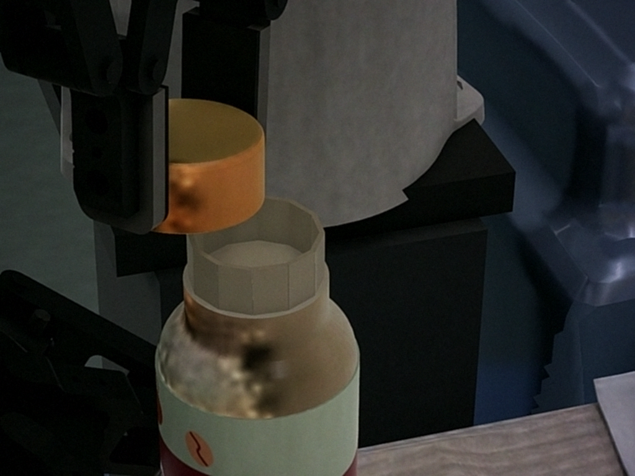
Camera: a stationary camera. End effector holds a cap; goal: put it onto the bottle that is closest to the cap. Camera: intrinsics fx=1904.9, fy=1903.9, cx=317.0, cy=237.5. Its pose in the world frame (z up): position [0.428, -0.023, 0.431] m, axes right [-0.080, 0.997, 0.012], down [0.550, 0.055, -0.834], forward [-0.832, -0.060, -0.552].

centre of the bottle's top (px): (255, 231)
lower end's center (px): (183, 196)
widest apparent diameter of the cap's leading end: 161 px
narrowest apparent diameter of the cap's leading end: 73 px
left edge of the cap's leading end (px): (102, 196)
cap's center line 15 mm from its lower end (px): (183, 142)
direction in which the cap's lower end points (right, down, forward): [-0.03, 0.88, 0.47]
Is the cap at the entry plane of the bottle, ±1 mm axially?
no
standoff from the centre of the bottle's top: 8 mm
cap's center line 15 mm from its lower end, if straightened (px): (182, 145)
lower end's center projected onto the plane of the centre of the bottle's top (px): (184, 221)
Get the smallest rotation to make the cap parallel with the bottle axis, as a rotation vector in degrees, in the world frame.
[1, 5, 0]
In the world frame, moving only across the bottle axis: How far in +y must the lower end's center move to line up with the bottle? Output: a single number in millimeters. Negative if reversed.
18
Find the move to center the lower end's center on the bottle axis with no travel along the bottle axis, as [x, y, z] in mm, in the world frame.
[2.5, 18.3, 0.0]
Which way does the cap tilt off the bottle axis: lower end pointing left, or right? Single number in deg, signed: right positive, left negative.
-1
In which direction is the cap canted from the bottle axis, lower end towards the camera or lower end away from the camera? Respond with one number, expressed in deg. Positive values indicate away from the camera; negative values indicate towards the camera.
-5
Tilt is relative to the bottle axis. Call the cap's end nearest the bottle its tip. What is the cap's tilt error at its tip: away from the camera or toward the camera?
The tip is off by 5° toward the camera.
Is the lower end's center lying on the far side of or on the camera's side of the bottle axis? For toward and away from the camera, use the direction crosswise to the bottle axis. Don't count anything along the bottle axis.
far side
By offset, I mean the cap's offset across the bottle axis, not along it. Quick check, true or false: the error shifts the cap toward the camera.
False
